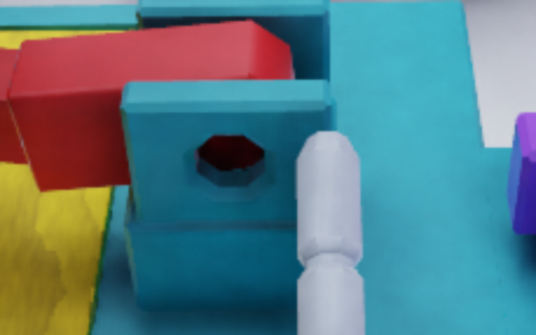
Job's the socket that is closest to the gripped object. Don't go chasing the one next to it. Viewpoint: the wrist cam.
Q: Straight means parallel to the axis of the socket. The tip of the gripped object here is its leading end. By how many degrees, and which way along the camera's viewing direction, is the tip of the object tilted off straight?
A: 15.6° toward the camera
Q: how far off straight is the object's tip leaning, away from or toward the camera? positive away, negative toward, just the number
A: -15.6°
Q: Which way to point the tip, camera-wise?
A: Away from the camera.
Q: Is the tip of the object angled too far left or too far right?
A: Too far left
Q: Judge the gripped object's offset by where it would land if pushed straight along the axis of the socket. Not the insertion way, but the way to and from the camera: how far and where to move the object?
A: 9.0 mm farther from the camera
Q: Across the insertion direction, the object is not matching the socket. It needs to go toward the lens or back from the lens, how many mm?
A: Back from the lens, 9.0 mm.
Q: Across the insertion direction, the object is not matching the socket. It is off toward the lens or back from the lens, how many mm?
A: Toward the lens, 9.0 mm.
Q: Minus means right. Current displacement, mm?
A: -12.9 mm
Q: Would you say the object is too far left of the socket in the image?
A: No
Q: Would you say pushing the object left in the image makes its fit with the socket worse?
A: No
